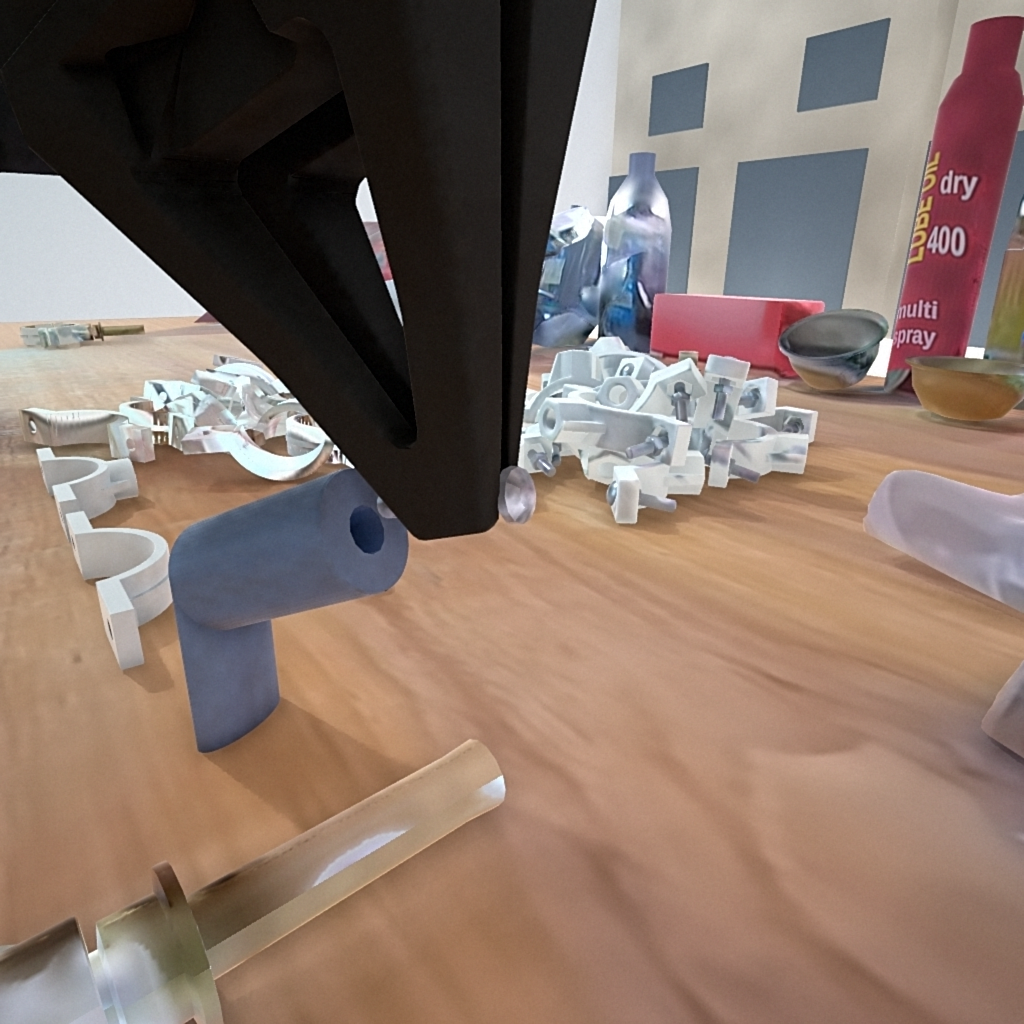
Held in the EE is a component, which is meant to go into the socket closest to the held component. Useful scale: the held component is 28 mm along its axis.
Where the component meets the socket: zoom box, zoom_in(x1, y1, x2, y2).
zoom_in(250, 330, 600, 680)
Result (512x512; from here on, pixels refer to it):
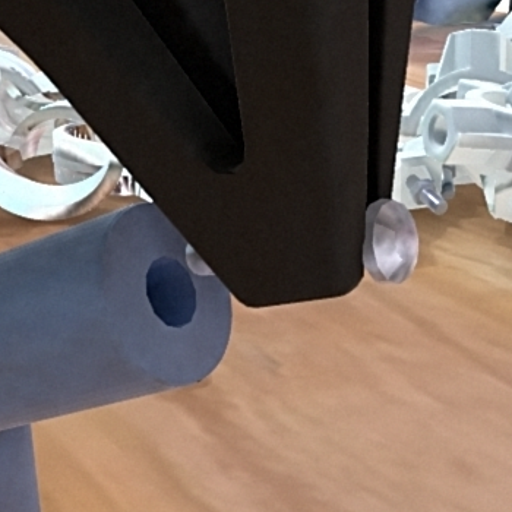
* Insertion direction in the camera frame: [-0.85, 0.24, 0.48]
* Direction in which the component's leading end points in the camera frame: [-0.83, 0.04, 0.55]
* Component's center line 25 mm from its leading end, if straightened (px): [386, 196]
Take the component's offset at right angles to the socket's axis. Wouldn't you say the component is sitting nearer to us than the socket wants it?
Yes
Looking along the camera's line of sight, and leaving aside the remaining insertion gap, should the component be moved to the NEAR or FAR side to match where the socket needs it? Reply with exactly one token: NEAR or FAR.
FAR
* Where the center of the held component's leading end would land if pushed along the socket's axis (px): [144, 272]
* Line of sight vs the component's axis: 46°
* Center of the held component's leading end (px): [199, 255]
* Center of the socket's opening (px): [171, 292]
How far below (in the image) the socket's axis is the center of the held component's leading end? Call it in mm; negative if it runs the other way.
-3.1
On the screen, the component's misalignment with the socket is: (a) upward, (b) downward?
(a) upward
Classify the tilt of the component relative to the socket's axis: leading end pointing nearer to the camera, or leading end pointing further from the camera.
Further
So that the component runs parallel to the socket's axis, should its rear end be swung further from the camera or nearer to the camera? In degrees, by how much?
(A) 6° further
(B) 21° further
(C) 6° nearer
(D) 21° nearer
A
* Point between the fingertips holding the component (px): [317, 281]
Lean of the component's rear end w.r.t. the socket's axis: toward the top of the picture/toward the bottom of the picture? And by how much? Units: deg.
Down, 10°
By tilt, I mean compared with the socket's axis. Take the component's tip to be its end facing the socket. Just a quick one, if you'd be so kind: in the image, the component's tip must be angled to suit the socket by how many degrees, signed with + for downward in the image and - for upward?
+10°
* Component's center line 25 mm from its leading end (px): [382, 243]
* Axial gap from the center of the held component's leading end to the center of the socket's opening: 8.5 mm
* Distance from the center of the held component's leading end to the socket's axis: 4.7 mm
